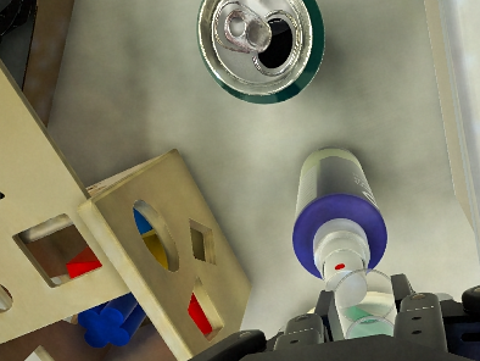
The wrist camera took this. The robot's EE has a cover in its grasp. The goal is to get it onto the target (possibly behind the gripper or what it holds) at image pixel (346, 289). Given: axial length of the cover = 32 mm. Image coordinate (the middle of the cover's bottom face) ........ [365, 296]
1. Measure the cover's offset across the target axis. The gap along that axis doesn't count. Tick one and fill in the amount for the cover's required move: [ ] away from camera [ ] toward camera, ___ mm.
Toward camera, 4.1 mm
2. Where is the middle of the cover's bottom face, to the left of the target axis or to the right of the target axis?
right
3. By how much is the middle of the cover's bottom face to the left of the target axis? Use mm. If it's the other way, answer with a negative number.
-7.3
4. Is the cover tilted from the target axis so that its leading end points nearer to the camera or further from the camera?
further
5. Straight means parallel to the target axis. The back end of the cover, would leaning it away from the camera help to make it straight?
Yes
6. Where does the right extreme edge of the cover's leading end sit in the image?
[396, 291]
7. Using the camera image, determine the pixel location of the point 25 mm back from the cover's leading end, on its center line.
[370, 329]
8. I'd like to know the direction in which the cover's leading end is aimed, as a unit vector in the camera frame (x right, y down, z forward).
[0.01, -0.36, 0.93]
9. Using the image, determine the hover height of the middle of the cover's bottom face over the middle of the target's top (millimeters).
0.8 mm
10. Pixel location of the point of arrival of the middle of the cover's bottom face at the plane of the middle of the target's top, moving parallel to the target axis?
[365, 295]
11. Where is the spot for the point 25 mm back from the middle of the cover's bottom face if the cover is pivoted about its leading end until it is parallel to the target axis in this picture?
[372, 331]
